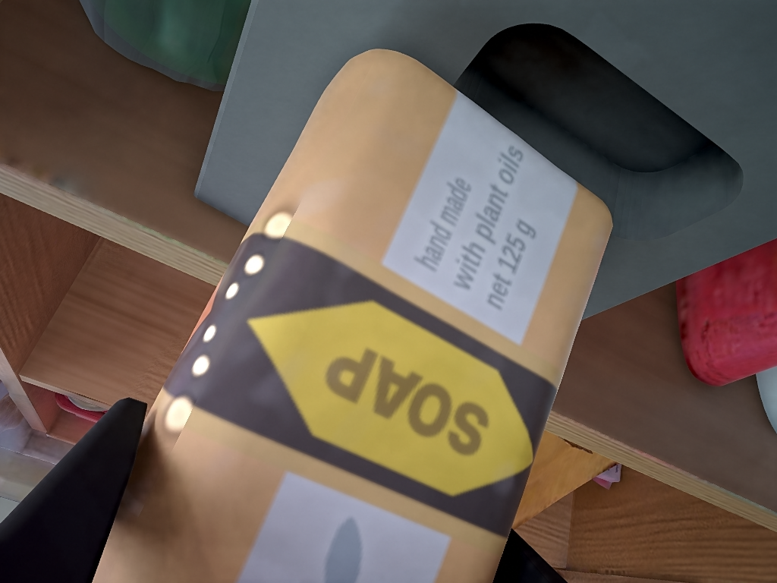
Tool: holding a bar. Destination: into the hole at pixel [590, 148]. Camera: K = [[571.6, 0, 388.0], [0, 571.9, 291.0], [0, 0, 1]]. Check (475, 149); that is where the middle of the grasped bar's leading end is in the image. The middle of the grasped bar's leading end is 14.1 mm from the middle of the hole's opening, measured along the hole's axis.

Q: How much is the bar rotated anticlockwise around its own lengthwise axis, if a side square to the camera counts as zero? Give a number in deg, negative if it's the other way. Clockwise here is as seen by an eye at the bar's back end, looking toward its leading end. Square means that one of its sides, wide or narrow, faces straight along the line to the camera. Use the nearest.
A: -23.1
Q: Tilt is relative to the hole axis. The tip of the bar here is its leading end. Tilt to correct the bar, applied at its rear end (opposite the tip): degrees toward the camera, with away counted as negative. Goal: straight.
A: 14.0°
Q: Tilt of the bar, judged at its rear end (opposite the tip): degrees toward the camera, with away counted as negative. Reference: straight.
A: -14.0°
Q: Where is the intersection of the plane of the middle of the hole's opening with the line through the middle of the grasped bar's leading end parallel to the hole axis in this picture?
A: (492, 97)
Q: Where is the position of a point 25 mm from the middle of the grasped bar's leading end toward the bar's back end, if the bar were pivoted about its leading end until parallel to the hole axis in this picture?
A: (436, 263)
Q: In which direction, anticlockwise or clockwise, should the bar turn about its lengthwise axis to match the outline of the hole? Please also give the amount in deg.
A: 5.6° anticlockwise
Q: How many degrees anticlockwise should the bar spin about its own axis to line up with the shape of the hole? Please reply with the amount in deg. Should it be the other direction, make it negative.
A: 5.6
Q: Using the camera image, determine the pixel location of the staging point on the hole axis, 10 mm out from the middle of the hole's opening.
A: (582, 186)
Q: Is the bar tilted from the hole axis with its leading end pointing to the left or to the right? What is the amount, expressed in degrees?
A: 6.2° right
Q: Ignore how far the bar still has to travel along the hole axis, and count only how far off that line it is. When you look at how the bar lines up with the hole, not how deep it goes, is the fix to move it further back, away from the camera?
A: Yes
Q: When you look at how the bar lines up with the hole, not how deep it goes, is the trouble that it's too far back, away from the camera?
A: No
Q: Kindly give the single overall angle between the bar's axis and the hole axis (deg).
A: 15.3
